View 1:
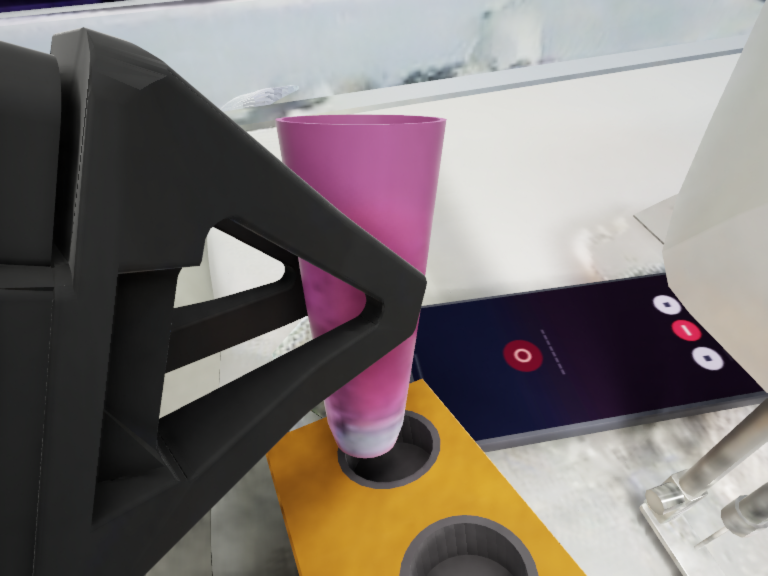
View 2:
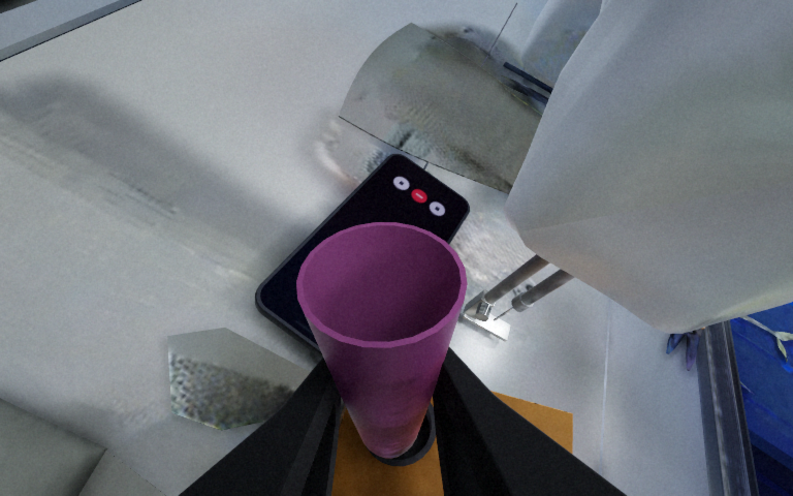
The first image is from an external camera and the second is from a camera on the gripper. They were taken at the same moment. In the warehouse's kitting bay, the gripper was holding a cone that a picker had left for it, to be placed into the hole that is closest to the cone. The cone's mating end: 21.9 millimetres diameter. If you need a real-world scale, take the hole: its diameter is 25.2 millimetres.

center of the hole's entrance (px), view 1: [388, 445]
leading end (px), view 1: [366, 437]
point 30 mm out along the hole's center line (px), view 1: [371, 361]
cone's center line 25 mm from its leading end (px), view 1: [365, 359]
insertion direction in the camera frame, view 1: [0.15, 0.87, 0.47]
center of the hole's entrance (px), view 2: [398, 422]
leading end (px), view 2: [389, 433]
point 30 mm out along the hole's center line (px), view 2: [397, 400]
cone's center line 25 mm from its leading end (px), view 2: [388, 402]
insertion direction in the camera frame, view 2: [0.02, 0.60, 0.80]
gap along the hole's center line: 4.5 mm
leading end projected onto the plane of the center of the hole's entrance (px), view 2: [389, 435]
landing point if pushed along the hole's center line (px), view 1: [368, 448]

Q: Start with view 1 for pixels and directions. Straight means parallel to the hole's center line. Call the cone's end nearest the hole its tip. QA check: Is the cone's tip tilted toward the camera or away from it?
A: The tip is tilted 4° toward the camera.

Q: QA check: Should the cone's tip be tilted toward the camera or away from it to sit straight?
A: The tip should be tilted 4° away from the camera.

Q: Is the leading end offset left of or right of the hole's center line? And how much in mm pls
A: 5.7 mm left

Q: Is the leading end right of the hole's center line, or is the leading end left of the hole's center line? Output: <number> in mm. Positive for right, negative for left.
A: -5.7

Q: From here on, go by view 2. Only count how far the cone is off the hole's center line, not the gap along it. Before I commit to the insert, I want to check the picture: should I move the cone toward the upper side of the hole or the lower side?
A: Move it toward the upper side in the picture.

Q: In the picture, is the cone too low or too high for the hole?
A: It's too low in the picture.

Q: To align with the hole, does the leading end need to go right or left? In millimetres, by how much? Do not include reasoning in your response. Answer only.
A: 3.3 mm right
